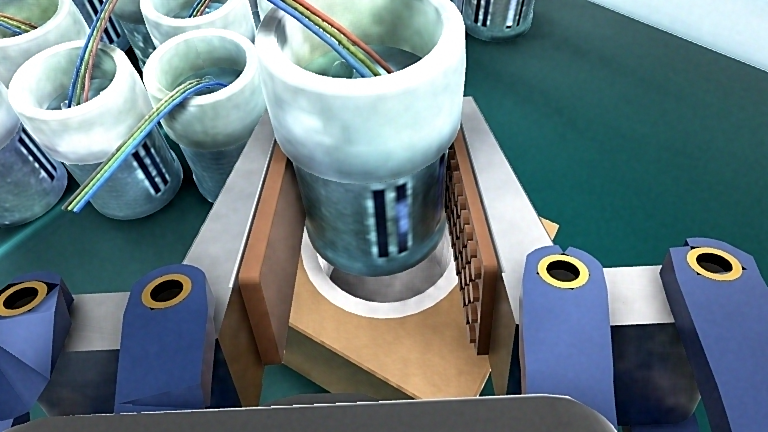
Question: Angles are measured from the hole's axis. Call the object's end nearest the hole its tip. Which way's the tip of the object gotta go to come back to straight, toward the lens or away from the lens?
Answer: Away
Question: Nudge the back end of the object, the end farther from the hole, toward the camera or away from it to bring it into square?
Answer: Toward the camera
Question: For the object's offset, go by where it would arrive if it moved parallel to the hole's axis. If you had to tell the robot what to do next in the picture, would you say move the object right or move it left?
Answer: I'd say move it right.
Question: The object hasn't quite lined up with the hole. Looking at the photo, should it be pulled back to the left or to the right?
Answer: It should be pulled back to the right.
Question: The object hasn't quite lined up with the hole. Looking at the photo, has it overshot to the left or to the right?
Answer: It has overshot to the left.
